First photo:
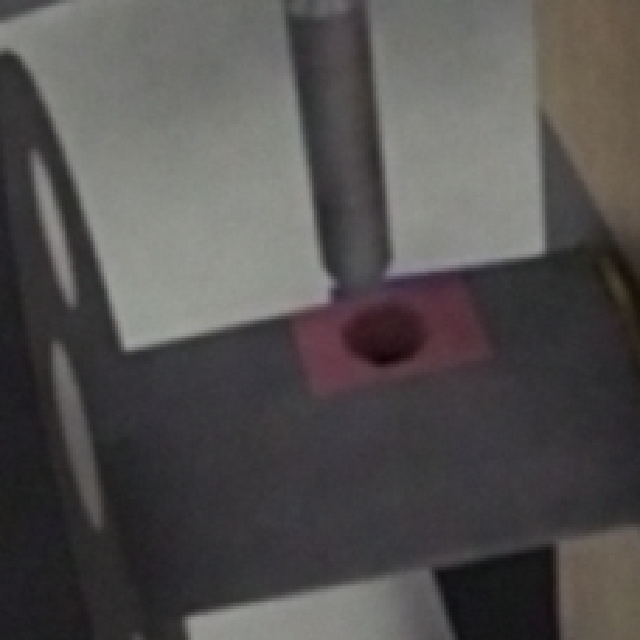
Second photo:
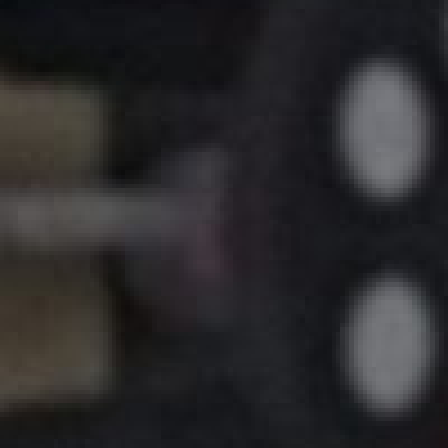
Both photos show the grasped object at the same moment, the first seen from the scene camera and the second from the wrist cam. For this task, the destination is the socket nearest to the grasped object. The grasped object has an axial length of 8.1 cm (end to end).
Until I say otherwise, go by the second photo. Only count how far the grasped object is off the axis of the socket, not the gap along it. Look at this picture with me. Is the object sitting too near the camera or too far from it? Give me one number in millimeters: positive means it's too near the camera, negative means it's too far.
+2.1 mm

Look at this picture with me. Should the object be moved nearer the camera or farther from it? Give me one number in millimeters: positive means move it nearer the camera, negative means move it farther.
-2.1 mm

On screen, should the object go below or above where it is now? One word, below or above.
below
